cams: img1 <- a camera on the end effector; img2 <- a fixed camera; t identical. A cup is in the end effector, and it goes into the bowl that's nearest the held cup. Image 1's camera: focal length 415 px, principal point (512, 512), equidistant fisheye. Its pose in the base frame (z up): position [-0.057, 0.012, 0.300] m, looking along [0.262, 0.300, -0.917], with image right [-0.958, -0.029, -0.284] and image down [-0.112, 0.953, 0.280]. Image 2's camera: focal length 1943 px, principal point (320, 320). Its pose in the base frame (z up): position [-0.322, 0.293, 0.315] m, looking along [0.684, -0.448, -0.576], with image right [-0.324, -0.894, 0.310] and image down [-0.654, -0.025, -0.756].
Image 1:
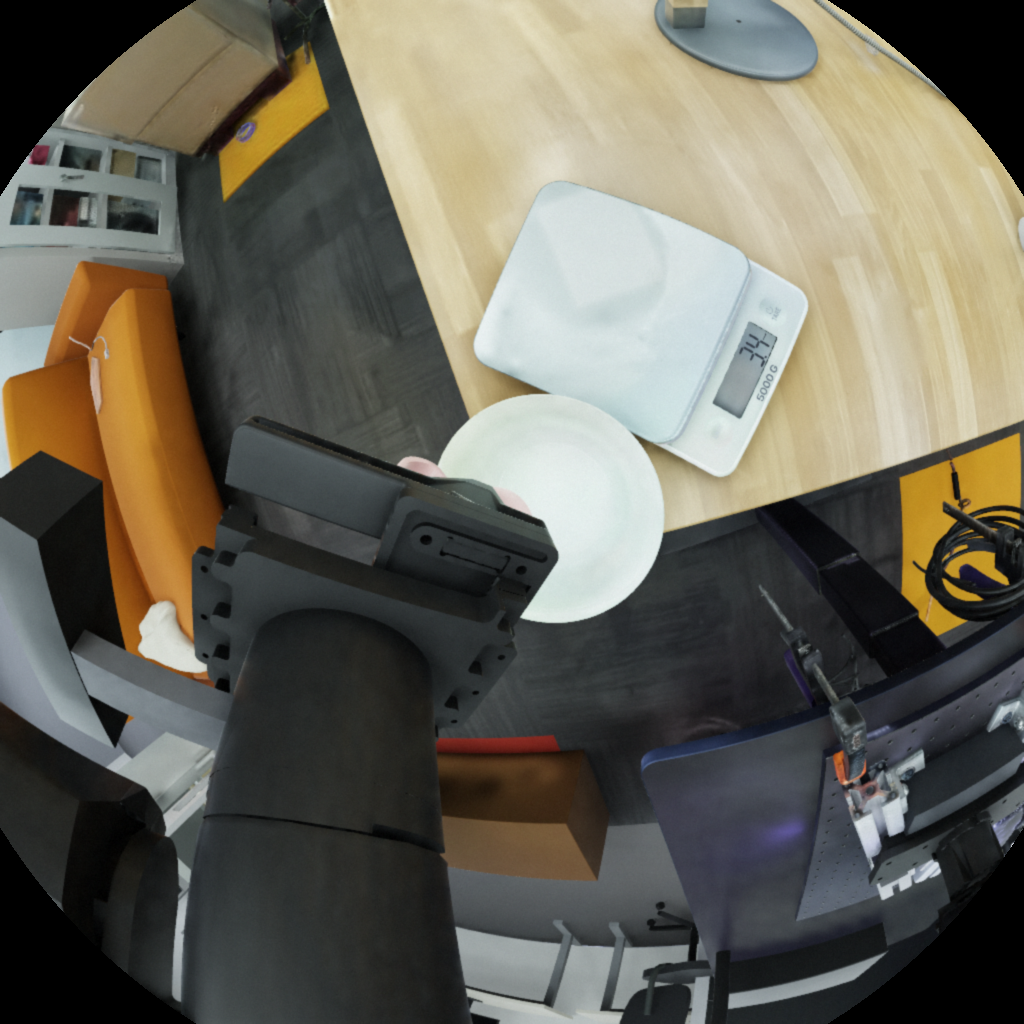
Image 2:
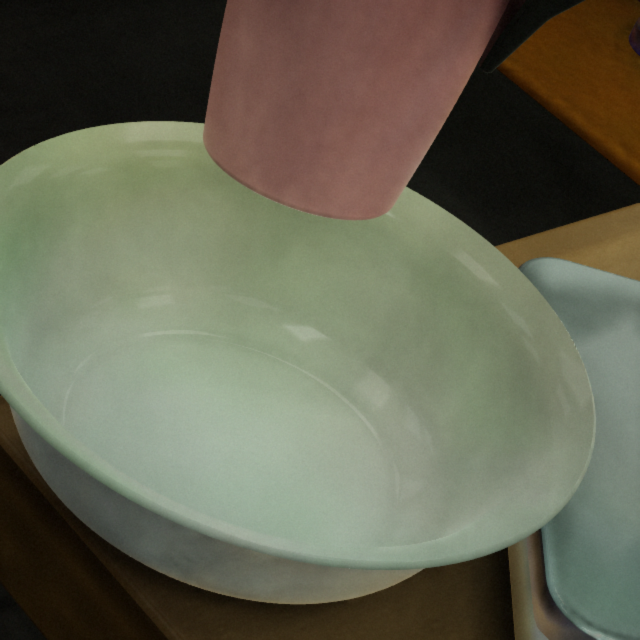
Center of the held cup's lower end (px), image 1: (499, 526)
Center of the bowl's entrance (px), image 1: (541, 517)
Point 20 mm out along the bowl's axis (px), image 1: (533, 527)
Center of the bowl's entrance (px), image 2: (284, 316)
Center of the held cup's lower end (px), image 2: (297, 173)
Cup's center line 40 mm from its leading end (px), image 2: (355, 18)
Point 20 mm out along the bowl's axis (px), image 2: (310, 251)
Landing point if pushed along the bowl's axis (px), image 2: (262, 264)
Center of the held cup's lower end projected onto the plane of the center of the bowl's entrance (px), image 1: (512, 513)

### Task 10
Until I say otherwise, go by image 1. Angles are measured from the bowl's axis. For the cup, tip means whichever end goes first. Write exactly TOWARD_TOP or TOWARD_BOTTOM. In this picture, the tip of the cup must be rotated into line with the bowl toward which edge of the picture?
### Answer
TOWARD_TOP

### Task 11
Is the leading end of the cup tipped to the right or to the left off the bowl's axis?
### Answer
Right

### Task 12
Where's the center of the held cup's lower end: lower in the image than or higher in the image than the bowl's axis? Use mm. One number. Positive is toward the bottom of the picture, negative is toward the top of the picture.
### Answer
-1.4

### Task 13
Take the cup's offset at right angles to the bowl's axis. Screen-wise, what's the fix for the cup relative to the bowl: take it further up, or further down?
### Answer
Take it further down on the screen.

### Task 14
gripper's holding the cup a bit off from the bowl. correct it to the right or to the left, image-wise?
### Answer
to the right

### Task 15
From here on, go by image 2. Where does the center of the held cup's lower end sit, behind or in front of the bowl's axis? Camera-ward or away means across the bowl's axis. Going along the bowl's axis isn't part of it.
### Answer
Behind

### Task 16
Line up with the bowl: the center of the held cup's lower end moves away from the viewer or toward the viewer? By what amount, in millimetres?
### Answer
Toward, 17.2 mm

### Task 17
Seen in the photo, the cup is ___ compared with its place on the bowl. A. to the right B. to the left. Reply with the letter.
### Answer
B

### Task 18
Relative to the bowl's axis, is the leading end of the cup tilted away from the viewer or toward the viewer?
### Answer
Toward

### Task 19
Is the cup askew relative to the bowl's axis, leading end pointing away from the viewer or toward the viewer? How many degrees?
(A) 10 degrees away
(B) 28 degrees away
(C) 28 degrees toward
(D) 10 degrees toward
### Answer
D
